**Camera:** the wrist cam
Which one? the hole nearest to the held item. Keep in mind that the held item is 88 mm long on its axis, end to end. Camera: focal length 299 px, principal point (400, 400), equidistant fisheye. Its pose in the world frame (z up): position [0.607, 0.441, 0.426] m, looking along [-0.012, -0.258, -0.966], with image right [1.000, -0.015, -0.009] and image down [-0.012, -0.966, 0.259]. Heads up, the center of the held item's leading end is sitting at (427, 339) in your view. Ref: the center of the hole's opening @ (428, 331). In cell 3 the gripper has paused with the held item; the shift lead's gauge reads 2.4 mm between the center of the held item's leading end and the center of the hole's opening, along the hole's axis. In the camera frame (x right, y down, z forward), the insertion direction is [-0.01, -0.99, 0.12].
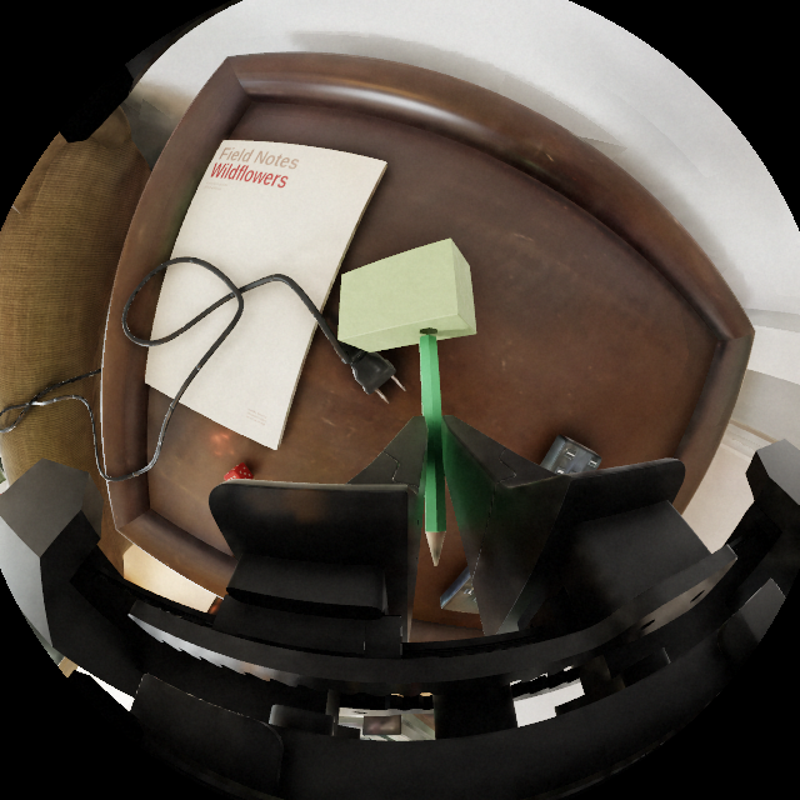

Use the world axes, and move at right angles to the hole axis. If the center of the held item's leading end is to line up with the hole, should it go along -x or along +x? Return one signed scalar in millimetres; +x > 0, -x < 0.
0.3

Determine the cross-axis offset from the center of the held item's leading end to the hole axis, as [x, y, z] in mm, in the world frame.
[0.3, 1.3, 3.1]

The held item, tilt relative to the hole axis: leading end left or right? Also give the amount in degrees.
1° left

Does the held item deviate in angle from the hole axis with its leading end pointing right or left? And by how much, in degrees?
1° left

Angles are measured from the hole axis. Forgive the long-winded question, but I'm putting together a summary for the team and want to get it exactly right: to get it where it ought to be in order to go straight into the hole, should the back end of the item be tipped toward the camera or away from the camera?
Away

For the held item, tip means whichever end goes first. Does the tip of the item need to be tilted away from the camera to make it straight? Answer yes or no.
no

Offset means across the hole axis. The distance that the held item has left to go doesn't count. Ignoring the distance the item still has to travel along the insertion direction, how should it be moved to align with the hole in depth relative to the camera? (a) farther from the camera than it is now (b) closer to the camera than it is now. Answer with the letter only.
b

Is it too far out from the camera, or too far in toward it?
Too far out from the camera, 3.3 mm.

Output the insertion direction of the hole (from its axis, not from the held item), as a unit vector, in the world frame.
[0.00, 0.93, -0.38]
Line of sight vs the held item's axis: 58°
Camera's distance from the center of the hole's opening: 12.4 cm
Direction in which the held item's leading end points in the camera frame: [-0.01, -0.93, 0.36]
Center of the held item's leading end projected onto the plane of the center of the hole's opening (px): (427, 333)
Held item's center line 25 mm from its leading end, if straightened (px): (429, 398)
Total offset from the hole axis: 3.3 mm
